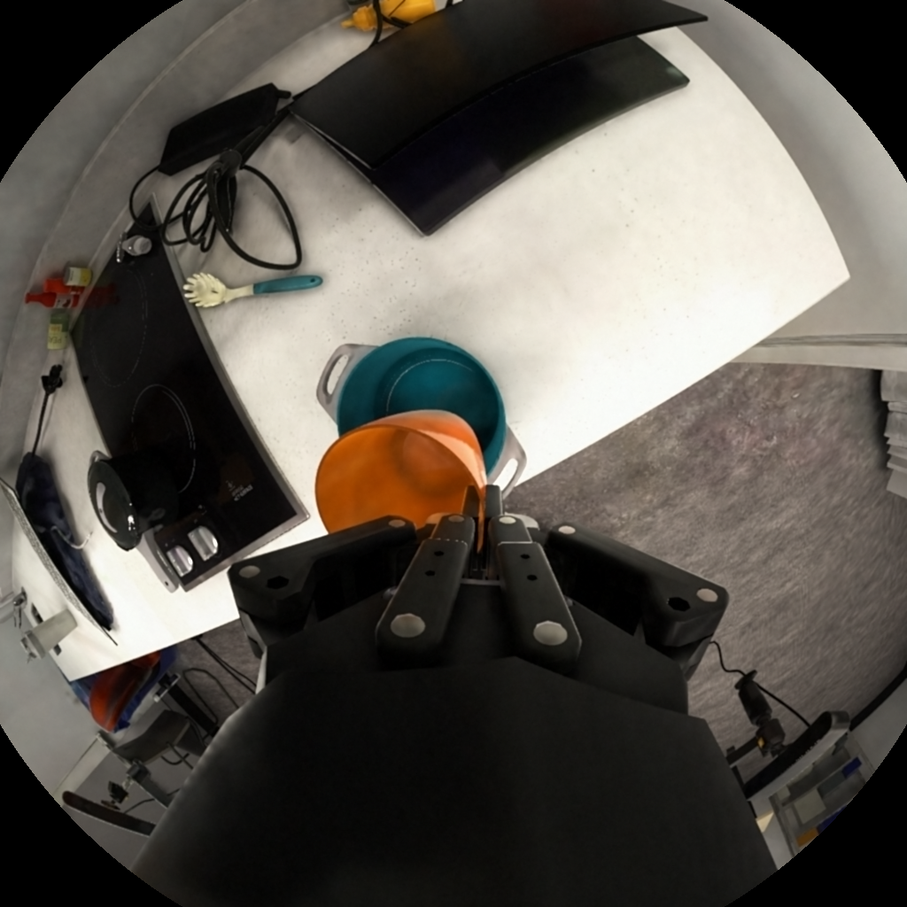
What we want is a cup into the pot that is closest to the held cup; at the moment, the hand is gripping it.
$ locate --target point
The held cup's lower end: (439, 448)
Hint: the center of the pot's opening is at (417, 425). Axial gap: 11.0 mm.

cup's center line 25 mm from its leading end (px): (428, 464)
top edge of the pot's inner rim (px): (416, 339)
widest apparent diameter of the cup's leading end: 80 px
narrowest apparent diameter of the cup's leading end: 73 px
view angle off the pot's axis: 16 degrees
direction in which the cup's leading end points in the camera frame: [0.21, -0.35, 0.91]
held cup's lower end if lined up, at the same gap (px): (413, 428)
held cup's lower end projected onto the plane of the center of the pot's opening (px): (441, 444)
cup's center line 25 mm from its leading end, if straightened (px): (431, 459)
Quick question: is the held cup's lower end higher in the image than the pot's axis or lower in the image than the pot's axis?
lower
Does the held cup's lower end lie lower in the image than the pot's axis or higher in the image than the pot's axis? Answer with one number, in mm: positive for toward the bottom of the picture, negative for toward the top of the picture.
12
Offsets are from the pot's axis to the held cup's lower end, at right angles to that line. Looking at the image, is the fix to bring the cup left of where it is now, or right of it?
The fix is to bring it left.
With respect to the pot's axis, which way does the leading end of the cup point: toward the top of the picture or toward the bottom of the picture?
up
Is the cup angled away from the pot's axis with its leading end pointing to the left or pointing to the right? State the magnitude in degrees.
right, 5 degrees
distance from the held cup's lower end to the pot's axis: 20 mm
